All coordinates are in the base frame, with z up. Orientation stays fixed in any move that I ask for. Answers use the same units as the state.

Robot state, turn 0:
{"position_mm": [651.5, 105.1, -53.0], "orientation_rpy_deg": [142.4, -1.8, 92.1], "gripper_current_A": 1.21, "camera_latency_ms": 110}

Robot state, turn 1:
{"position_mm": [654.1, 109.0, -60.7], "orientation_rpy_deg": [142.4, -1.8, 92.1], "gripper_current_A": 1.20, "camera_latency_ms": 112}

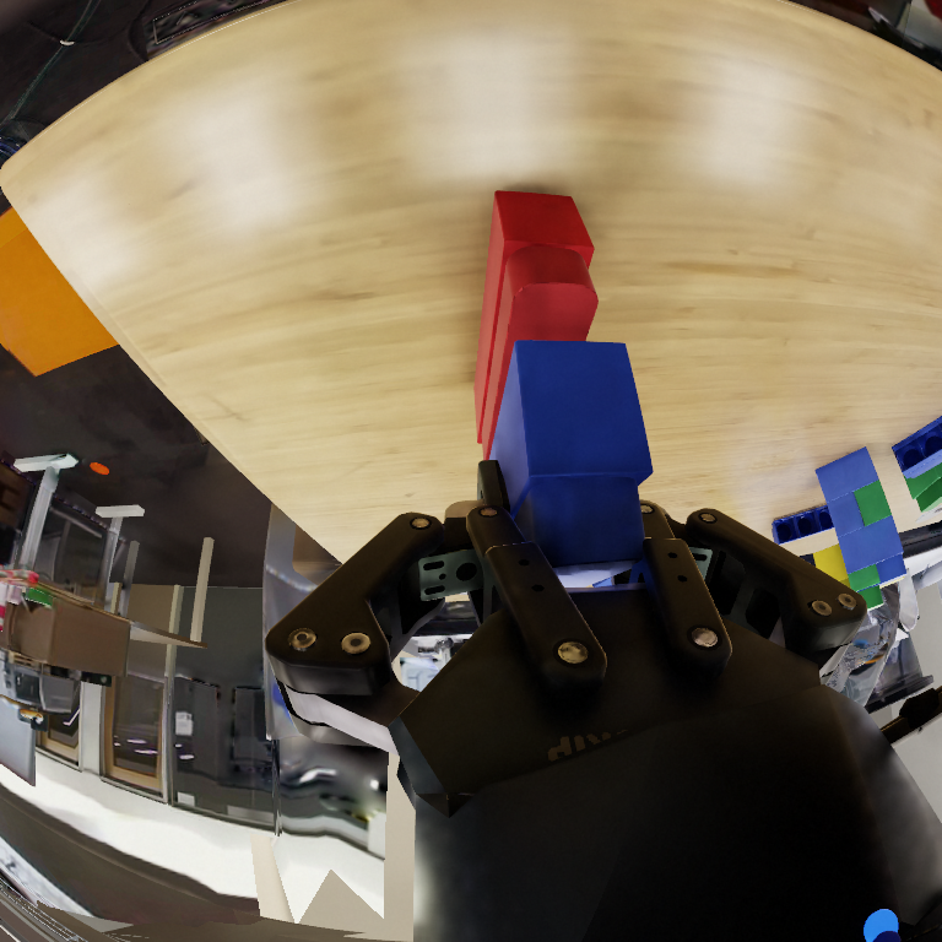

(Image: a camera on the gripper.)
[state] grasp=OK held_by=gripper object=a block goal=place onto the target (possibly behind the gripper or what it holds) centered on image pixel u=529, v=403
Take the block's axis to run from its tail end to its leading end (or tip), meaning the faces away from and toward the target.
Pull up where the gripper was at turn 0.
[651.5, 105.1, -53.0]
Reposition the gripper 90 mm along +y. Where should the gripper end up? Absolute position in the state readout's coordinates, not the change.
[654.1, 199.0, -60.7]
